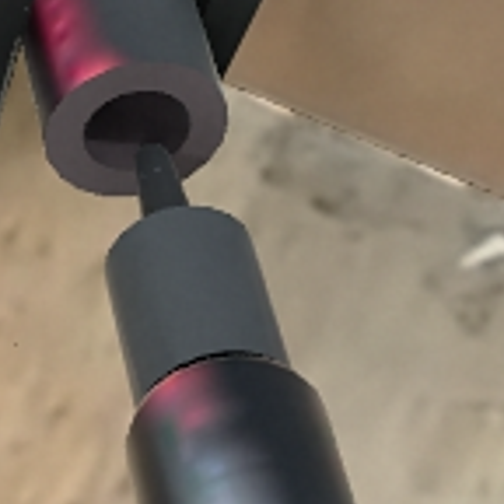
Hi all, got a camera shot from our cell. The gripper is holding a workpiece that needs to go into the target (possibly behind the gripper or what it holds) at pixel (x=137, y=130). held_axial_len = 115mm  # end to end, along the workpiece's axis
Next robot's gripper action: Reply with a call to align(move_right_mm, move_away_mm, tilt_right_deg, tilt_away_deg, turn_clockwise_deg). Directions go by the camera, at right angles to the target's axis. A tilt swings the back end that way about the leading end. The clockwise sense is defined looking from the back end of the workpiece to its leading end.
align(-0.5, 0.1, 0, 3, 0)
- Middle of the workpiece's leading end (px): (150, 154)
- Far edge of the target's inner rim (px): (147, 168)
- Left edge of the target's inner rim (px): (83, 145)
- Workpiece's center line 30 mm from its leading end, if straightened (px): (231, 450)
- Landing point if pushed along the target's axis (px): (143, 128)
